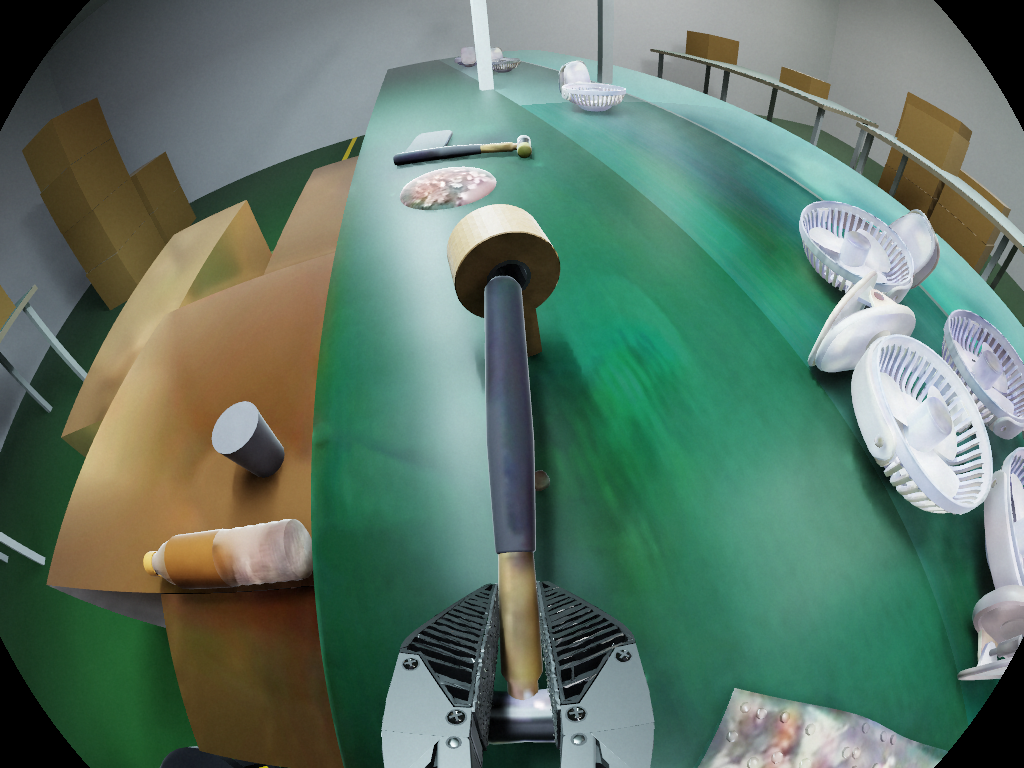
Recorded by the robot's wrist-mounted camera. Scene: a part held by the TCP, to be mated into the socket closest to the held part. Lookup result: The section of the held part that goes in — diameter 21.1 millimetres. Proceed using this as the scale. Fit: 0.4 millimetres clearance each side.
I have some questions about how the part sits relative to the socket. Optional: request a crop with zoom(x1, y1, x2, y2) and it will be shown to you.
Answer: zoom(420, 220, 600, 400)
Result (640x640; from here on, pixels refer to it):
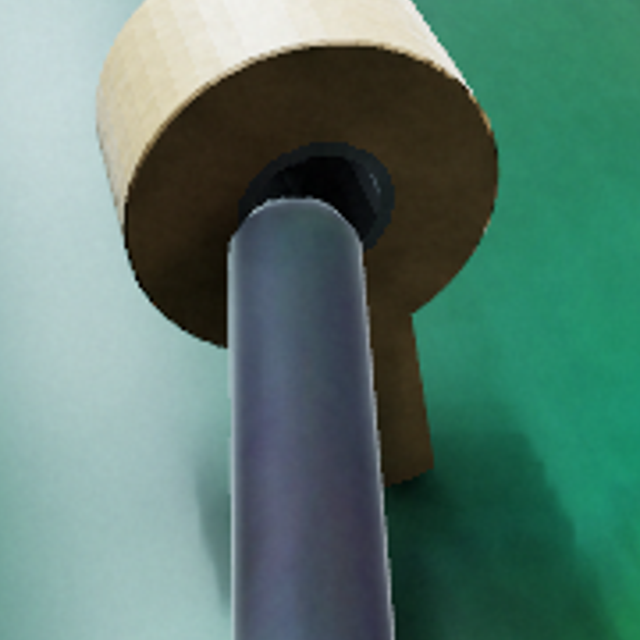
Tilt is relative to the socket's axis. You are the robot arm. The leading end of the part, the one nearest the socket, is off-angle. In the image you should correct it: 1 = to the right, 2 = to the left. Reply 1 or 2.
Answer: 2
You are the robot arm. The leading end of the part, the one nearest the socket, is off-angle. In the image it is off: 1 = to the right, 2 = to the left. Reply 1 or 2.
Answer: 1
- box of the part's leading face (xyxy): [236, 193, 352, 274]
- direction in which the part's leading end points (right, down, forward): [-0.05, -0.86, 0.51]
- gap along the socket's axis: 5 mm
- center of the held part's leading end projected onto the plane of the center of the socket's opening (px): x=287, y=217
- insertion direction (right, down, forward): [-0.25, -0.75, 0.61]
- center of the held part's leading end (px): x=294, y=234
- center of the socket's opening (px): x=316, y=210
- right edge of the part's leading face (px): x=350, y=221
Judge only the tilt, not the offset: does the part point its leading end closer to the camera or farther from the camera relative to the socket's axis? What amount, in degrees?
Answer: closer, 5°
